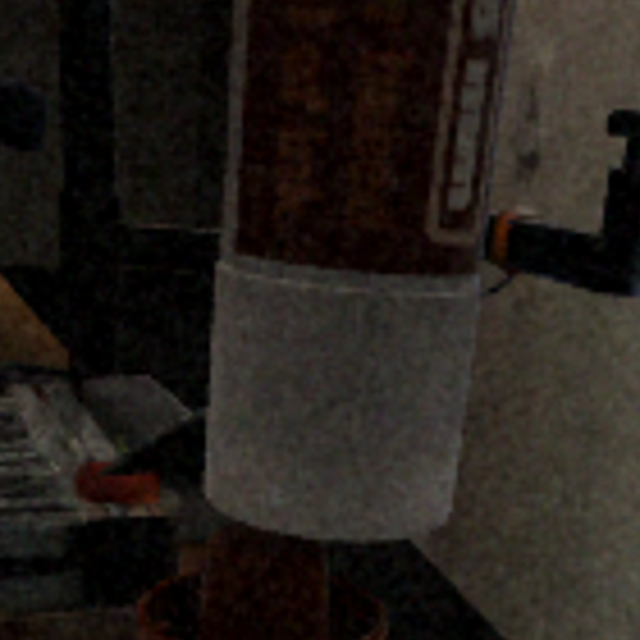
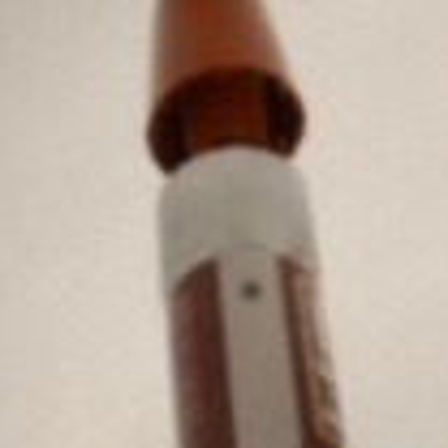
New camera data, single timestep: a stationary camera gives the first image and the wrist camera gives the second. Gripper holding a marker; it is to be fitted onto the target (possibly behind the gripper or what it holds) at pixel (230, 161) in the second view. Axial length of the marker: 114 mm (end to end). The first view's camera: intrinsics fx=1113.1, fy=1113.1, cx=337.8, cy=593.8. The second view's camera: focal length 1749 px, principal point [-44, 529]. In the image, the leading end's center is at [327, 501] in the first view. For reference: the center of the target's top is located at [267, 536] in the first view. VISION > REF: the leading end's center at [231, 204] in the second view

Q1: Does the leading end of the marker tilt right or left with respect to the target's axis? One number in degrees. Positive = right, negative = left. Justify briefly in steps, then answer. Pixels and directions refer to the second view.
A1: Leading end at [231, 204]
30 mm back along its center line: [253, 393]
If it were straight, that would be at [258, 387]
The difference has a component of 6.2 px left
At about 9.55 px/mm, that's 6.2 / 9.55 = 0.6 mm
Its tail end leans asin(0.6 / 30) = 1° that way, so its leading end points right
Answer: 1
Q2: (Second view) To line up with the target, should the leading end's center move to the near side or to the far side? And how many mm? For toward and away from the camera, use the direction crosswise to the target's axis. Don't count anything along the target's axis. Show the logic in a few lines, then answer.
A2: The second view: leading end at [231, 204], target at [230, 161]
The first view: leading end at [327, 501], target at [267, 536]
Let g be the gap along the axis, d the offset away from the second view's camera, and s the offset to the right in the second view
s ≈ -0.6 mm
In the second view it looks 5.0 mm out along the axis: 0.63 g + 0.77 d = 5.0
In the first view it looks 2.7 mm out along the axis: 0.95 g + 0.09 d + 0.31 s = 2.7
Solving: g = 2.6 mm, d = 4.3 mm
Answer: 4.3 mm to the near side
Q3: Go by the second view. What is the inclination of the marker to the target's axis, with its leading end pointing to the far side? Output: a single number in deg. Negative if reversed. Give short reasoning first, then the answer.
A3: If it were straight, the marker would be seen about 41° from end-on
It's seen about 42° from end-on
Its tail end leans 42 - 41 = 1° to the far side, so its leading end points to the near side
Answer: -1
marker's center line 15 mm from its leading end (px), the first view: [347, 290]
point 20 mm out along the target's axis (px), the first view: [279, 250]
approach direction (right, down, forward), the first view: [-0.06, 0.93, 0.36]
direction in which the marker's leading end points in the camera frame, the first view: [-0.10, 0.92, 0.37]
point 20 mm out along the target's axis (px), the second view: [248, 277]
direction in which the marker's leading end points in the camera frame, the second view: [0.02, -0.79, 0.61]
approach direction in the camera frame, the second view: [0.00, -0.77, 0.64]
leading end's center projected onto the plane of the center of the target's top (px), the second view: [229, 190]
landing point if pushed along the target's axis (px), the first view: [325, 536]
